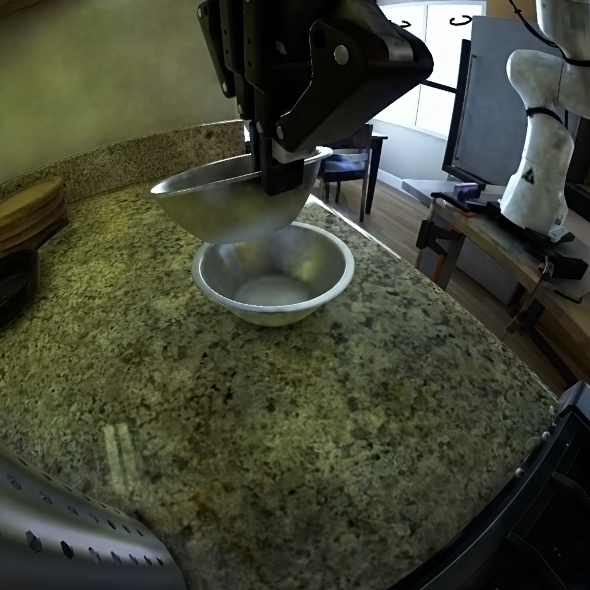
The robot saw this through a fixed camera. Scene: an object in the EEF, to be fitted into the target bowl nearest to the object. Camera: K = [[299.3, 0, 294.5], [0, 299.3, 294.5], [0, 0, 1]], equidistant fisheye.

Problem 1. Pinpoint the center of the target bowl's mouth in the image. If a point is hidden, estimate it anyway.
[272, 256]

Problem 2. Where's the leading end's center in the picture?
[248, 225]

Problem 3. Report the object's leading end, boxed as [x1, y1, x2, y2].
[201, 209, 296, 246]

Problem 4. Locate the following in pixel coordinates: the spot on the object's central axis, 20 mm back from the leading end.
[242, 200]

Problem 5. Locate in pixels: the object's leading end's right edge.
[295, 215]

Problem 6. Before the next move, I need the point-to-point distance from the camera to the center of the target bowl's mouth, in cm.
25.7 cm

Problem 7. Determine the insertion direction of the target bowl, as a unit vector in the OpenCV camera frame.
[-0.02, 0.76, 0.65]

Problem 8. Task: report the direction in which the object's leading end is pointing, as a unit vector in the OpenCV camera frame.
[0.15, 0.83, 0.54]

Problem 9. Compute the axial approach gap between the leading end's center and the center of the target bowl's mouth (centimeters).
3.43

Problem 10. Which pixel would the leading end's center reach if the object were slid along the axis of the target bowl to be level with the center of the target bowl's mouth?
[250, 261]

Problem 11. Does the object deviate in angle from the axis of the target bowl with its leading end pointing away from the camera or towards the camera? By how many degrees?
9° towards

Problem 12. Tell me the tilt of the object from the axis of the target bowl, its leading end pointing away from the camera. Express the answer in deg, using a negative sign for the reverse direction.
-9

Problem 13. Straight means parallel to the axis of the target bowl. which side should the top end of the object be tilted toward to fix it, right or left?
right

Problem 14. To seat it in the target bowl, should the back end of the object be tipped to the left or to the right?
right

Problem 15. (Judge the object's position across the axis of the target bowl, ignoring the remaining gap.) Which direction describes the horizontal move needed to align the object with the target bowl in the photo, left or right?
Right

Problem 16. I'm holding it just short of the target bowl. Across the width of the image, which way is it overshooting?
To the left.

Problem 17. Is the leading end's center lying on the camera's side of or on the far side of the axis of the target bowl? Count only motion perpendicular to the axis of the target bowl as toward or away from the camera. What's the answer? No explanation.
Camera's side

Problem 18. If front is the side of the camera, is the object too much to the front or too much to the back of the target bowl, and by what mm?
Too much to the front, 7.1 mm.
